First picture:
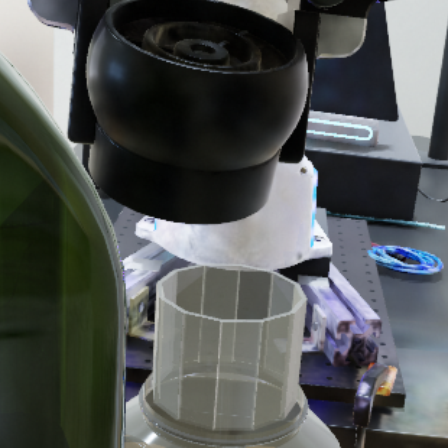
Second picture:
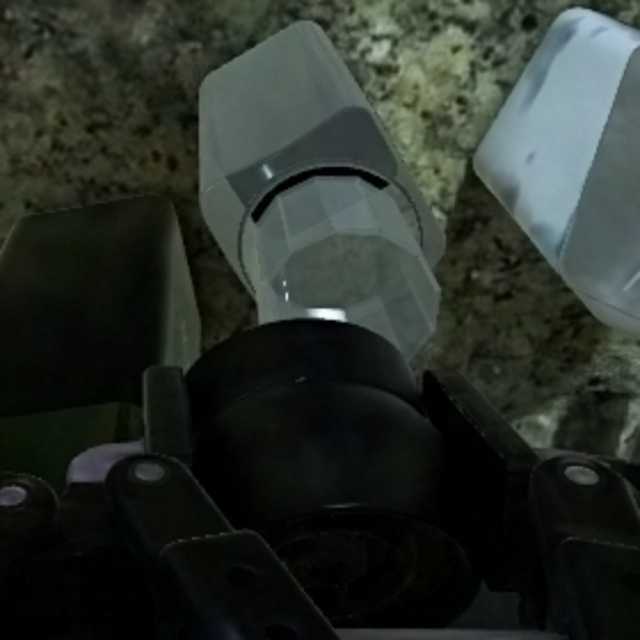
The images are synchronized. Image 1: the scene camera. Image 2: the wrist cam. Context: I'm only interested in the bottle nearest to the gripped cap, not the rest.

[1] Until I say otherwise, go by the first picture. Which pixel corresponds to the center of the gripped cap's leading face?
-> (180, 175)
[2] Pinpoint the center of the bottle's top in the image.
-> (231, 290)
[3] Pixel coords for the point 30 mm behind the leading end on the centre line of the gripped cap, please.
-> (199, 67)
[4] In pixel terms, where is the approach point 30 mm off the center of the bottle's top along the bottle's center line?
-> (239, 185)
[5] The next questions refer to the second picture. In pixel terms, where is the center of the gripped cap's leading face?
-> (293, 403)
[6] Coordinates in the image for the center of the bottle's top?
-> (349, 308)
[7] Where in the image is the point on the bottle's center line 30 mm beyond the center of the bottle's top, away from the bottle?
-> (373, 384)
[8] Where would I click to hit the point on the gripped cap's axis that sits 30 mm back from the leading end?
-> (322, 542)
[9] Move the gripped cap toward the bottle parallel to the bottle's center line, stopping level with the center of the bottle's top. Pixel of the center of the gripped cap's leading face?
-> (278, 316)
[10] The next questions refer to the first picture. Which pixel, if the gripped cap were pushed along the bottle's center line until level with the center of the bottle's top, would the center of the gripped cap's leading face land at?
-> (174, 294)
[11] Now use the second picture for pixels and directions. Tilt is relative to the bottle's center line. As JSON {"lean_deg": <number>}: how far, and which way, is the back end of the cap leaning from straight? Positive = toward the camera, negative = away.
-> {"lean_deg": -14}
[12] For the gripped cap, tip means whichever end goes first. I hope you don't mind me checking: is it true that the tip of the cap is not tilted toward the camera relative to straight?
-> No
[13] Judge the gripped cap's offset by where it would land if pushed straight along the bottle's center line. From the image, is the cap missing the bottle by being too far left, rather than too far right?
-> Yes
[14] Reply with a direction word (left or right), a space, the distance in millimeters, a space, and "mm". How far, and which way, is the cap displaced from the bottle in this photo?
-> left 16 mm
